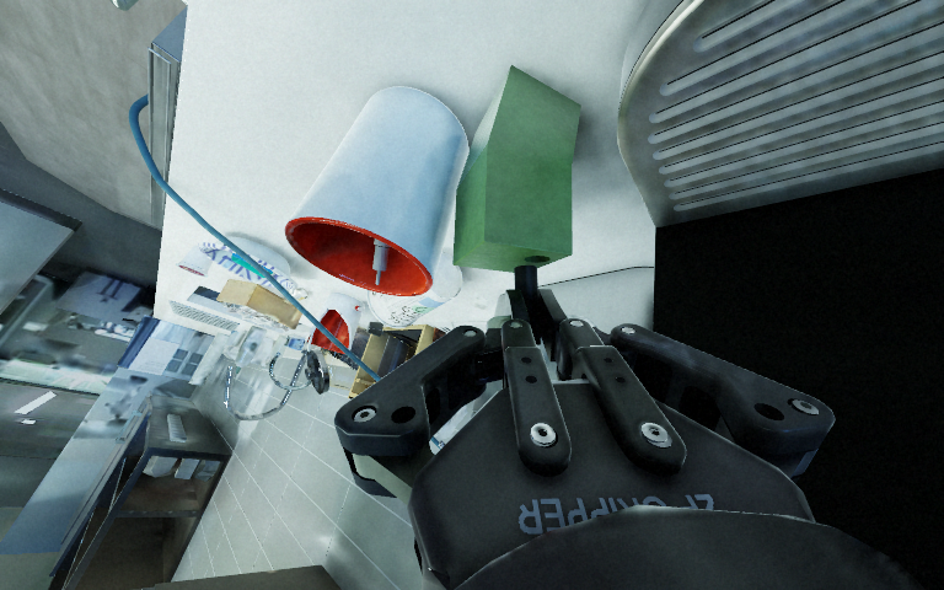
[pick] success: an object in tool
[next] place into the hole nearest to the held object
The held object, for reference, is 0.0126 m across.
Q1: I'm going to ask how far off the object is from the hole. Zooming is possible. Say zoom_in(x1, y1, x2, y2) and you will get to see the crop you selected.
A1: zoom_in(460, 220, 590, 350)
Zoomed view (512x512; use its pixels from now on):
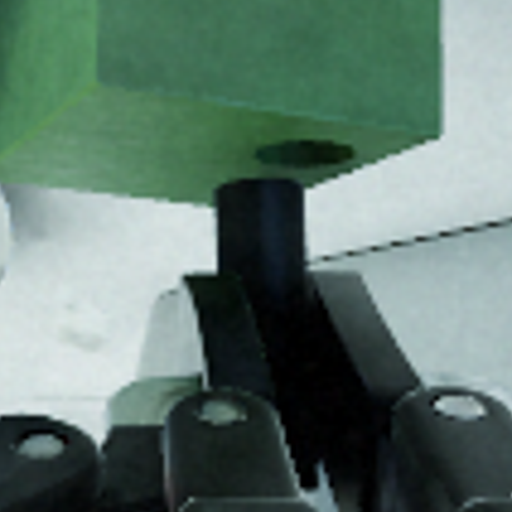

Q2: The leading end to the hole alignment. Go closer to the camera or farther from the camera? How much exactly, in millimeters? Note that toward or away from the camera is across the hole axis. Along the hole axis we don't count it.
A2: Can't tell exactly from this view: probably between 14.0 mm closer and 3.0 mm closer. A closer look or another angle would help.

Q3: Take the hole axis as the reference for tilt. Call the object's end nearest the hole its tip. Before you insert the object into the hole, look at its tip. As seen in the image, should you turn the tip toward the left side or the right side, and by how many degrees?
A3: The right side, 3.2 degrees

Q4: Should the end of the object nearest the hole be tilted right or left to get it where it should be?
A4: right

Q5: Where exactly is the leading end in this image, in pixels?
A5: [258, 188]

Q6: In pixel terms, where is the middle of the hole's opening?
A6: [304, 154]

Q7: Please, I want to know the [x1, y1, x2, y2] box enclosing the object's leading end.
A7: [213, 176, 304, 198]

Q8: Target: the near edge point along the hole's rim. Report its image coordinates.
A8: [305, 140]

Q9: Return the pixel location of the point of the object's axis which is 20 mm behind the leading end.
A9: [264, 329]

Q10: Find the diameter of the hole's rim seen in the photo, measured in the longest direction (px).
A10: 103 px

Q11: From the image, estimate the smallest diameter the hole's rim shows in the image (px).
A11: 27 px

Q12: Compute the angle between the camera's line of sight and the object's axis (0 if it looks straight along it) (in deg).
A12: 76.5°

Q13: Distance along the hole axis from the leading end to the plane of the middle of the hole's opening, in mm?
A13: 3.3 mm

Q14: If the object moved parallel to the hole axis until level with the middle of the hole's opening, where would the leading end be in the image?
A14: [258, 165]

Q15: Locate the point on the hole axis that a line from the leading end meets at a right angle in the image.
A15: [304, 178]
